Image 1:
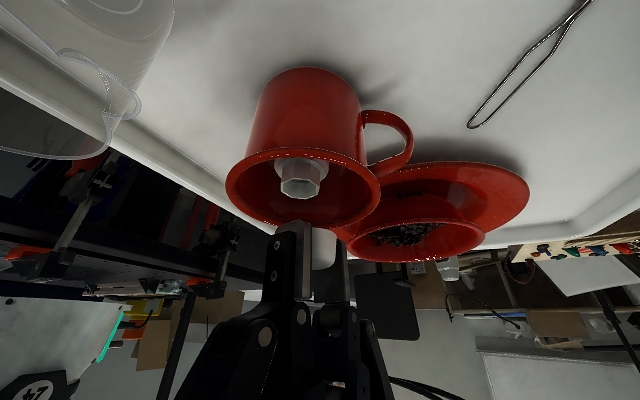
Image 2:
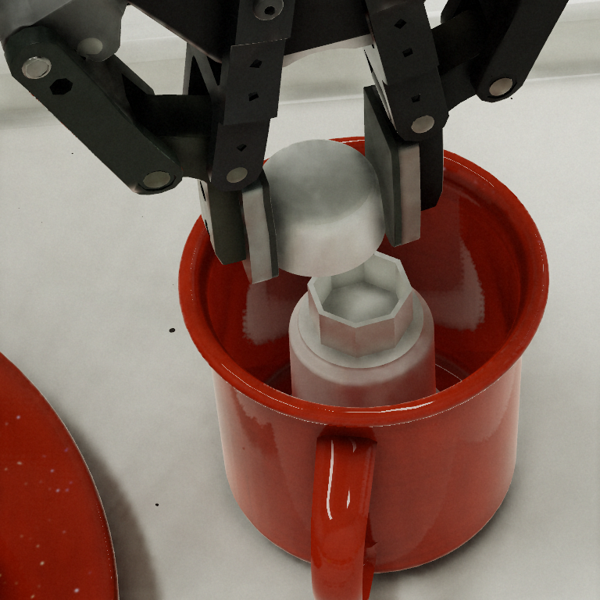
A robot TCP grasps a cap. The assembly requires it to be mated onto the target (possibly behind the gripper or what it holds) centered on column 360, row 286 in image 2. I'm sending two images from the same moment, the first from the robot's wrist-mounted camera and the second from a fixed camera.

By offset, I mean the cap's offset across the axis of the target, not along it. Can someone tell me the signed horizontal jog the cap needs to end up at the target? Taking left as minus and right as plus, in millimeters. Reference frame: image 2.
+9.4 mm
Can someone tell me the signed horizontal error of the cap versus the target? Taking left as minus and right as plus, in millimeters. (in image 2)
-9.4 mm
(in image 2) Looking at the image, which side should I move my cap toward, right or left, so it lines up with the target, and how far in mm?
Right, 9.4 mm
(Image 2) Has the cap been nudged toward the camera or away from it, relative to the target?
Toward it
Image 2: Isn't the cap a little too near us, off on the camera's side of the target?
Yes
